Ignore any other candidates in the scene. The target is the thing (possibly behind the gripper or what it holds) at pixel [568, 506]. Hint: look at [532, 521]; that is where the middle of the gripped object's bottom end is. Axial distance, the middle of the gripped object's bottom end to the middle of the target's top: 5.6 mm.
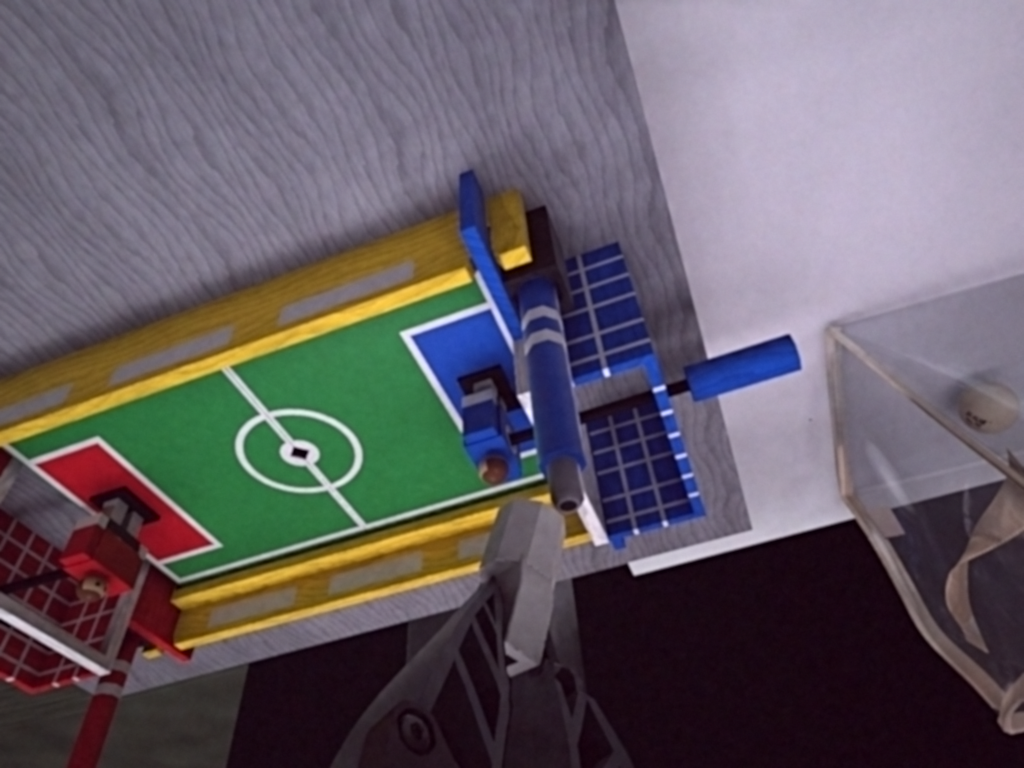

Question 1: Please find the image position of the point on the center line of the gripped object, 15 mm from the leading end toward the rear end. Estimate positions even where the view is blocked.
[517, 572]
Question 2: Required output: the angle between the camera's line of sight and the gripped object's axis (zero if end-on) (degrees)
51.8
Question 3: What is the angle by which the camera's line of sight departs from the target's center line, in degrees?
52.3
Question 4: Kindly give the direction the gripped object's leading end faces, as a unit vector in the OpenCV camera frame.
[0.23, -0.63, 0.74]
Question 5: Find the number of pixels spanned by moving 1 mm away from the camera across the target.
2.5
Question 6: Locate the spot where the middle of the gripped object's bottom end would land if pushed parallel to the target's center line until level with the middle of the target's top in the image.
[530, 502]
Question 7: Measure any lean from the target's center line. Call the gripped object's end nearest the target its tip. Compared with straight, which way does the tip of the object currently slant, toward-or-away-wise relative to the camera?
Away from the camera
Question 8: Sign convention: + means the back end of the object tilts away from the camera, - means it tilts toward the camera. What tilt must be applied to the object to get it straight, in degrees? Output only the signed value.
+3.9
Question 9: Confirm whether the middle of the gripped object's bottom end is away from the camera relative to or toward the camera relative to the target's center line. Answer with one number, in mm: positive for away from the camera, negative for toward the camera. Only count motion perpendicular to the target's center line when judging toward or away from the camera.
-3
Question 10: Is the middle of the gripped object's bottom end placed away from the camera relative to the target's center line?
no
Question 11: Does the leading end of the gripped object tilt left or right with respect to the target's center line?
right
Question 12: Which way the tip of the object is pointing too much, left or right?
It points too much to the right.
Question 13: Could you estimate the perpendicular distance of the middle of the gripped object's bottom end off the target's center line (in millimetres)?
10
